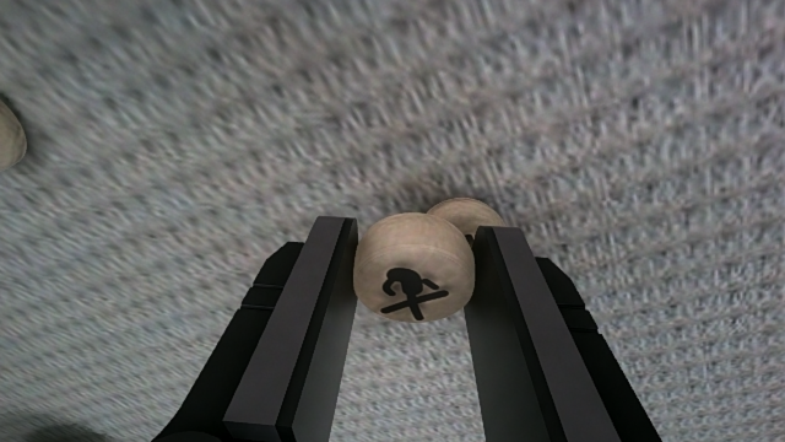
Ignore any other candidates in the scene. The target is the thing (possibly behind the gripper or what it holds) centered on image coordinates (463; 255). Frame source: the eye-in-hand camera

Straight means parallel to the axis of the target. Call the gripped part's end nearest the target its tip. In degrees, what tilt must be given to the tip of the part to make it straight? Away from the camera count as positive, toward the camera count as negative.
+10°

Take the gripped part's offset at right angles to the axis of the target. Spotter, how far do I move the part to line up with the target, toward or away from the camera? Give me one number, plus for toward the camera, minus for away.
-10.7 mm

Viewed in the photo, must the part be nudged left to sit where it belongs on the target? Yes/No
No

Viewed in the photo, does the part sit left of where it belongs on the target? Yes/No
Yes

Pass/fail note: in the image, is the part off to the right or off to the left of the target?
Off to the left
